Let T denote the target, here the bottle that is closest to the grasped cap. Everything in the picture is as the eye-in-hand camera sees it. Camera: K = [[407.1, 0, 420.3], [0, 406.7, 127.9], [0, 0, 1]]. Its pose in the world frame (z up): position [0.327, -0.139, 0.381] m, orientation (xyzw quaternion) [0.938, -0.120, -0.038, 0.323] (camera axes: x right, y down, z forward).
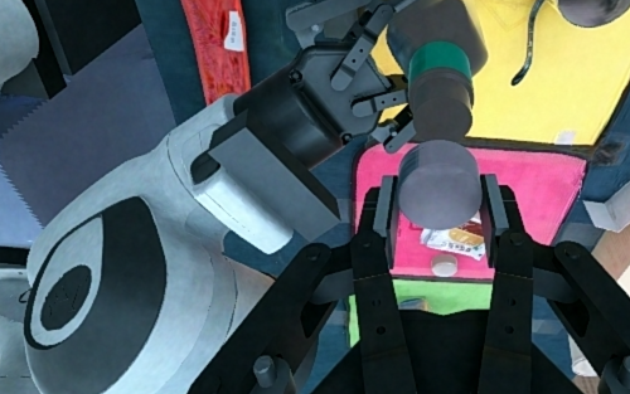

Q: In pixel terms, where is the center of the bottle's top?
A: (442, 122)
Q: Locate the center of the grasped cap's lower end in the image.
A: (438, 173)
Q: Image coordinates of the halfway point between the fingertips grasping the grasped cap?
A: (439, 197)
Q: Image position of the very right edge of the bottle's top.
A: (472, 120)
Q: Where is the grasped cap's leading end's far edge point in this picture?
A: (440, 203)
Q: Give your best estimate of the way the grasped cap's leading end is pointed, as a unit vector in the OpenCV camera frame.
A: [0.01, -0.51, 0.86]
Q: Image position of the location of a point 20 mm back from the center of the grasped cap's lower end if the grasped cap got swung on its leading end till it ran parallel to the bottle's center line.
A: (440, 204)
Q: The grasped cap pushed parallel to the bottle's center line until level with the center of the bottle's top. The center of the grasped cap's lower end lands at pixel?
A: (436, 137)
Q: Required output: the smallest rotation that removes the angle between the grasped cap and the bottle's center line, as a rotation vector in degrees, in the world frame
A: [7, -1, 0]
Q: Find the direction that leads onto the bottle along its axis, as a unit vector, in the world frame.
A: [0.00, 0.00, -1.00]
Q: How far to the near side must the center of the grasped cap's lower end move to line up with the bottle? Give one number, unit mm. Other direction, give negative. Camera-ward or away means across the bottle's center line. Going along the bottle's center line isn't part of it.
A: 10
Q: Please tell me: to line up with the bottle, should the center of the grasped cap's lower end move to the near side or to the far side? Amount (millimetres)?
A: Near side, 10 mm
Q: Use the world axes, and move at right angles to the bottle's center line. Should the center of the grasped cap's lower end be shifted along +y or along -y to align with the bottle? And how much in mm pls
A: +y, 9 mm
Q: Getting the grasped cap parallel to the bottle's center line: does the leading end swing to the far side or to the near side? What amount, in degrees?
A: Near side, 7°
